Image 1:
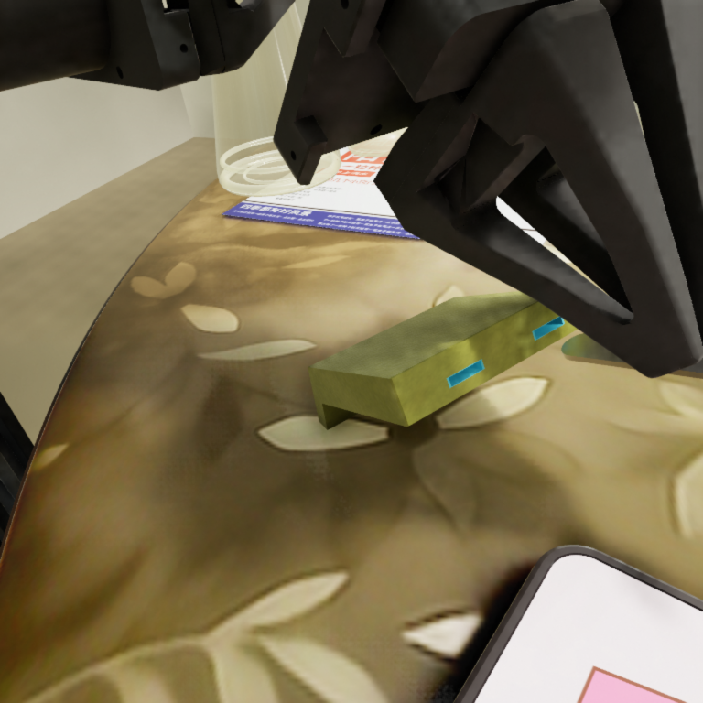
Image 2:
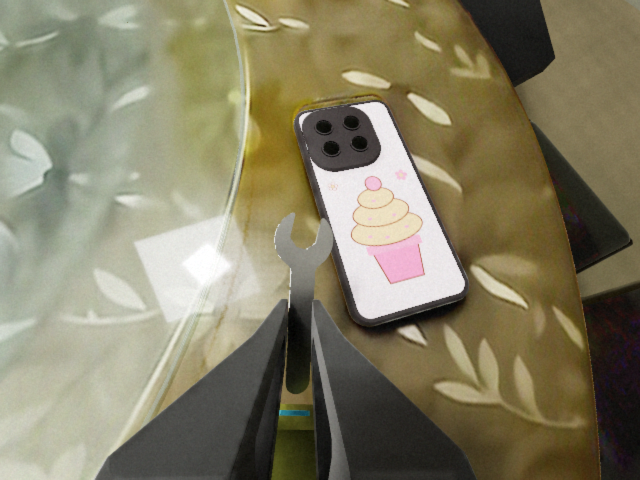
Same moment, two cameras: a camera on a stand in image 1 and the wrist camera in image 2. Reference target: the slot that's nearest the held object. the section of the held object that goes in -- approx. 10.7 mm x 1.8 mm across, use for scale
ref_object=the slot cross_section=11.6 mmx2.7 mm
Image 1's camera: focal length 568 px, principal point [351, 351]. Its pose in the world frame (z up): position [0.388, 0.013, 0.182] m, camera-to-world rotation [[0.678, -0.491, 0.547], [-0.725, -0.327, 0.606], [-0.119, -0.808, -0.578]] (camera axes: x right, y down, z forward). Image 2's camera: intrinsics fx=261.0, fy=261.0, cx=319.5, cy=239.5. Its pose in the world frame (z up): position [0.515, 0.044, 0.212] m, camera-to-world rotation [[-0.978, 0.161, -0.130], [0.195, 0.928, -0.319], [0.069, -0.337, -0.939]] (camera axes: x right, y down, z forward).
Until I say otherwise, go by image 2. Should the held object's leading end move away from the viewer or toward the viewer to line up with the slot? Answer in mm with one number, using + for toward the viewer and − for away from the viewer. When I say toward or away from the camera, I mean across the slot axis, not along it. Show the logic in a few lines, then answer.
Image 2: leading end at [296, 392], slot at [294, 412]
Image 1: leading end at [566, 344], slot at [548, 327]
Let g be the gap along the axis, d the offset away from image 2's camera, and s the offset to the right in image 2
s ≈ 0.6 mm
In image 2 it looks 7.4 mm out along the axis: 0.77 g + 0.64 d = 7.4
In image 1 it looks 5.1 mm across the axis (down is positive): 0.92 d + 0.39 s = 5.1
Solving: g = 5.2 mm, d = 5.3 mm
=> 5.3
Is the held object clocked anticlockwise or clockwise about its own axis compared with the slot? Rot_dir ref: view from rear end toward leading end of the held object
anticlockwise
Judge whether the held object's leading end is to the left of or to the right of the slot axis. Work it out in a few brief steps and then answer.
Leading end at [296, 392], slot at [294, 412]
Gap along the axis ≈ 5.2 mm
Pushed straight in, it lands at [296, 403]
Its miss has a component of 1.4 px to the right
Scale that way ≈ 2.32 px/mm
Offset = 1.4 / 2.32 = 0.6 mm
=> right
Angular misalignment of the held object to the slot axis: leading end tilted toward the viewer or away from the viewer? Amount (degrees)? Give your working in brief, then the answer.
If it were straight, the held object would be seen about 53° from end-on
It's seen about 58° from end-on
Its rear end leans 58 - 53 = 5° away from the viewer, so its leading end points toward the viewer
=> 5° toward
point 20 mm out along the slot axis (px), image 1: [605, 326]
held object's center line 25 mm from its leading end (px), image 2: [299, 336]
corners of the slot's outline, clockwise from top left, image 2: [280, 410], [308, 410], [308, 415], [280, 415]
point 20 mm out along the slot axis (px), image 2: [296, 368]
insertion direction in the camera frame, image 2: [-0.06, 0.99, 0.11]
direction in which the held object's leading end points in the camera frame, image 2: [-0.05, 1.00, 0.03]
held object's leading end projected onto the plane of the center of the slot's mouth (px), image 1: [552, 344]
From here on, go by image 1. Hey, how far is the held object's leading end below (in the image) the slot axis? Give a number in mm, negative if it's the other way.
5.1
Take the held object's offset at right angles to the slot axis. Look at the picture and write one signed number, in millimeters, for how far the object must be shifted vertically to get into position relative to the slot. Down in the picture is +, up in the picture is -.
-5.1 mm
